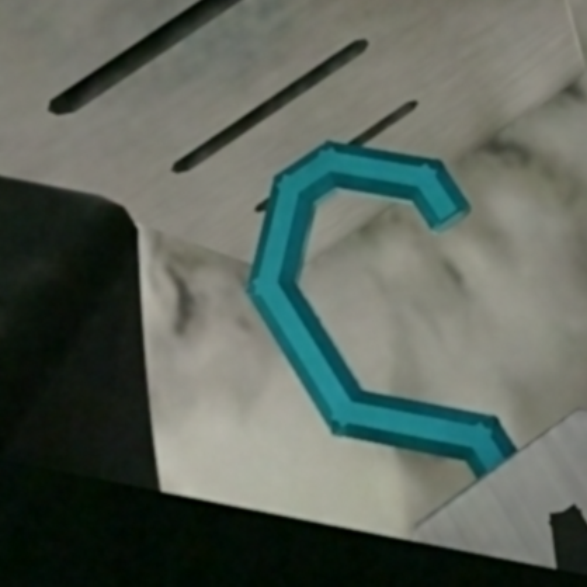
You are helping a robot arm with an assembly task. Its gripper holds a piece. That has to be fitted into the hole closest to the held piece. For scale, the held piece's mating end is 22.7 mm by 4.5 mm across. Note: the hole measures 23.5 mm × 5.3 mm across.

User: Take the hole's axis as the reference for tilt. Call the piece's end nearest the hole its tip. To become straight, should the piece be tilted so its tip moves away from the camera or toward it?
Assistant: It should be tilted so its tip moves toward the camera.
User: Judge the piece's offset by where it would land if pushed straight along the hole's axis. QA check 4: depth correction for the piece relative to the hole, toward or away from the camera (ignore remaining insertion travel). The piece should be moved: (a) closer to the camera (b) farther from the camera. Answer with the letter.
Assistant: b
